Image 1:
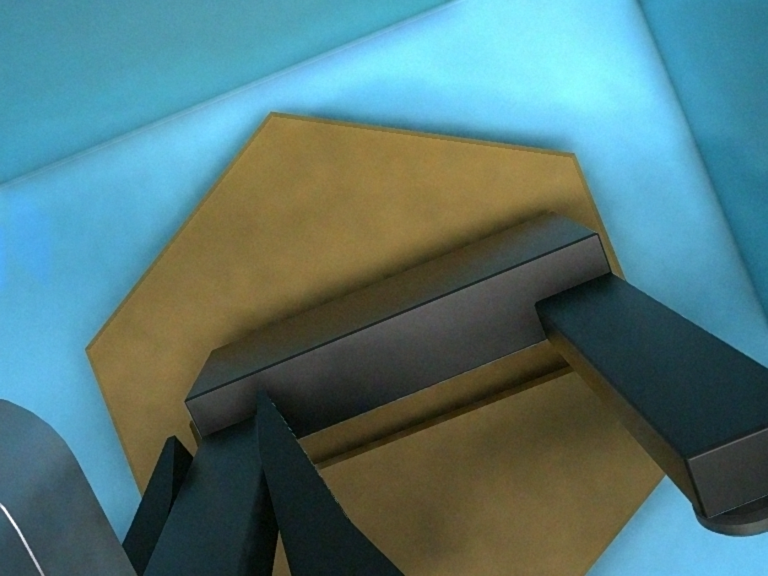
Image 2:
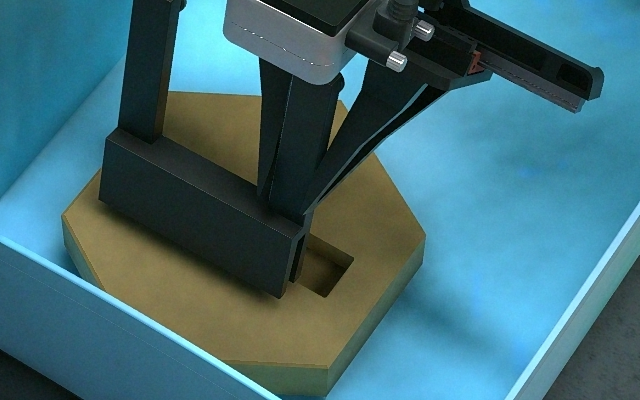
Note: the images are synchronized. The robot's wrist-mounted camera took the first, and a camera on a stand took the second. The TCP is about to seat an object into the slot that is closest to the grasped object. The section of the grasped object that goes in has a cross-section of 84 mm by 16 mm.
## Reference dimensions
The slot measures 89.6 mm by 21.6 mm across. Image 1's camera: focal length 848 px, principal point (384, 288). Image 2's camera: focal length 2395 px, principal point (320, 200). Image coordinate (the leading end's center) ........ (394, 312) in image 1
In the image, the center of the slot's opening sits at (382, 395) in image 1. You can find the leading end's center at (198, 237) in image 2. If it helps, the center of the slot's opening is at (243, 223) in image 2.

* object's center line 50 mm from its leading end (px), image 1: (411, 381)
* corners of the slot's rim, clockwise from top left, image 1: (187, 421), (546, 280), (581, 368), (221, 508)
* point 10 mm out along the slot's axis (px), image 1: (379, 400)
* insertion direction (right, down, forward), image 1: [0.05, 0.01, 1.00]
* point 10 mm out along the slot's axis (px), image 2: (243, 210)
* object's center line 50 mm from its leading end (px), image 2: (213, 146)
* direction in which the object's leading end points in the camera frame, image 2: [-0.15, 0.69, 0.71]
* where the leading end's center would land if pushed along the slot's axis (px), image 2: (198, 242)
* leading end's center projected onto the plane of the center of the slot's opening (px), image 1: (394, 312)

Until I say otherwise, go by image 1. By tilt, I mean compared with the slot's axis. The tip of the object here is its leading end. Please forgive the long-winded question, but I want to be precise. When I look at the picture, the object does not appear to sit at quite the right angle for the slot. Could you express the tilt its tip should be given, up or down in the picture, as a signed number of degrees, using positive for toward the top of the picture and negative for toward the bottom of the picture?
-13°

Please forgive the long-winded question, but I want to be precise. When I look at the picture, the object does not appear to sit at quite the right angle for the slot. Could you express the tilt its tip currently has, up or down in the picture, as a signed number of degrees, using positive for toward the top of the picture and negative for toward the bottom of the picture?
+13°

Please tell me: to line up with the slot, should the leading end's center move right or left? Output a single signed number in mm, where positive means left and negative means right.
2.9

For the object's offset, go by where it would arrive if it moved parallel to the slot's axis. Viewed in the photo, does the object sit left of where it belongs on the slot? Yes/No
No

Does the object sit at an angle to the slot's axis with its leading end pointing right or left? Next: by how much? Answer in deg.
left, 5°

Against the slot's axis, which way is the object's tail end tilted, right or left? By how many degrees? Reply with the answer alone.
right, 5°

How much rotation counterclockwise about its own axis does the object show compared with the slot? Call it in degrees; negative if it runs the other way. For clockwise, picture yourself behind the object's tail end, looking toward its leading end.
1

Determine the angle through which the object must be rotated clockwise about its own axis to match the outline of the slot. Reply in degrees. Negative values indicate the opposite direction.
1

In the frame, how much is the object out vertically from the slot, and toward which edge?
19.3 mm, toward the top edge

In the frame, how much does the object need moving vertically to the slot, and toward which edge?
19.3 mm, toward the bottom edge

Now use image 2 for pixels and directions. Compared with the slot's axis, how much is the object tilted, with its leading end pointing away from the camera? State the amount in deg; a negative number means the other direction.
-12
